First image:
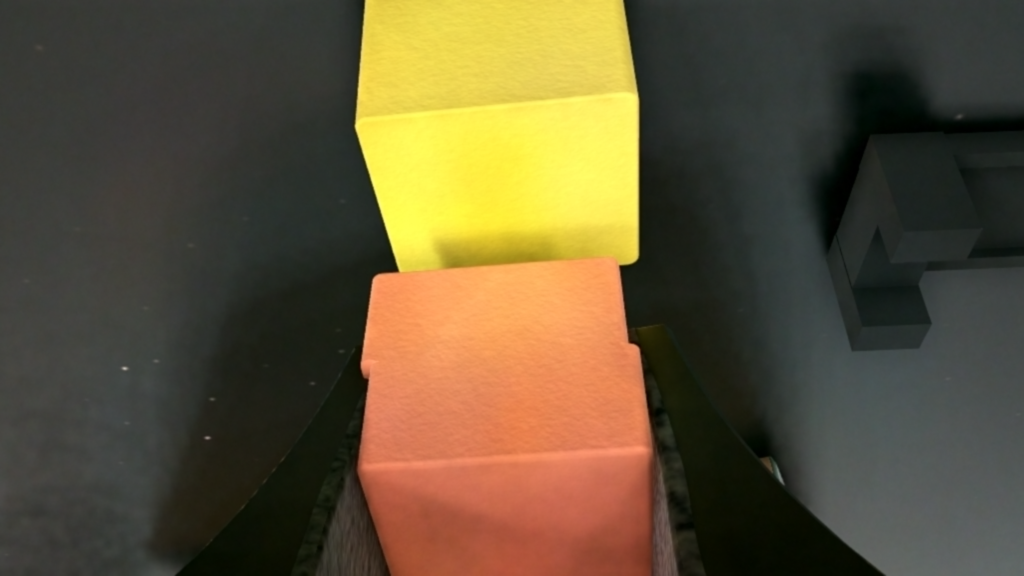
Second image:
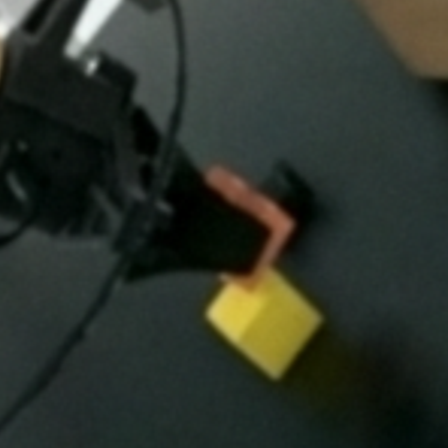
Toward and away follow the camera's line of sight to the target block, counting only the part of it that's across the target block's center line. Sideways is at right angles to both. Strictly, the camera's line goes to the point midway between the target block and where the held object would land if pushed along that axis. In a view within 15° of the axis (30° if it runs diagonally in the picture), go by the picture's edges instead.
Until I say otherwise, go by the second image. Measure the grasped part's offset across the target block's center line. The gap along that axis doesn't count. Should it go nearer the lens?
No
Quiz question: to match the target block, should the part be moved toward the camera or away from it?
Away from it
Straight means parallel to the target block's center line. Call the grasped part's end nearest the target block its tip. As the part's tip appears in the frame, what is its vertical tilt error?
Tip tilted up
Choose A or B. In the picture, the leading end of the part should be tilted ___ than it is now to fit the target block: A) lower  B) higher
A
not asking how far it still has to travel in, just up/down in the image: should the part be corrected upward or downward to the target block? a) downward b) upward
a
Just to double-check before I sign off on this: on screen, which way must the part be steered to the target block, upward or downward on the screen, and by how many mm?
Downward, 20.0 mm
